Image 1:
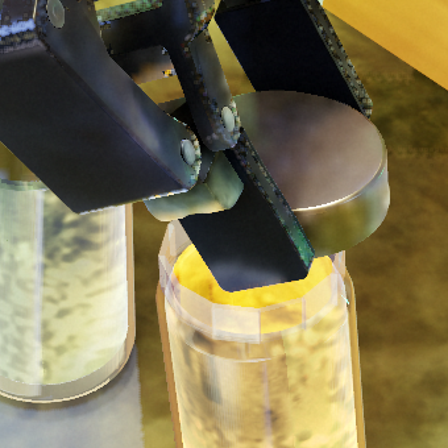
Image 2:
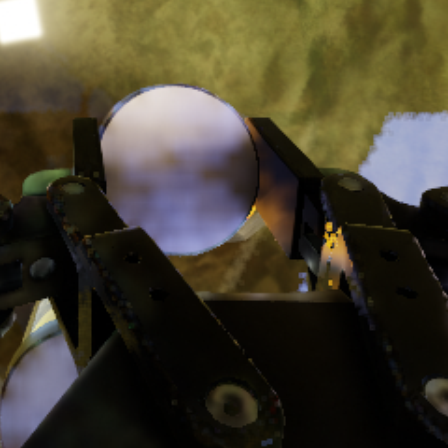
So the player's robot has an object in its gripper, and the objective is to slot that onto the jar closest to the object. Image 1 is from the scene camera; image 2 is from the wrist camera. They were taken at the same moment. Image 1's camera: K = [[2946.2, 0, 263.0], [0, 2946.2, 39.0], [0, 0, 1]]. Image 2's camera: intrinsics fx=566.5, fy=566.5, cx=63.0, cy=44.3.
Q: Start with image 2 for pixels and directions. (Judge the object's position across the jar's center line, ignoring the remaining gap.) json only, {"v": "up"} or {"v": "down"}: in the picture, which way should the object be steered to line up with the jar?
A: {"v": "down"}
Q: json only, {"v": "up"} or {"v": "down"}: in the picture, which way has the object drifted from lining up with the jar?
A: {"v": "up"}
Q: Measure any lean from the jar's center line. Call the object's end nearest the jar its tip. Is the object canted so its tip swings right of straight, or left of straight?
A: Right
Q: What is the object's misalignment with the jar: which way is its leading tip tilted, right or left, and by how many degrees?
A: Right, 3 degrees
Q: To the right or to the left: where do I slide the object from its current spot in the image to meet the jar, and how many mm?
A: To the right, 14.8 mm
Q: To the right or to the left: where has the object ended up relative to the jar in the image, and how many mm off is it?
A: To the left, 14.8 mm
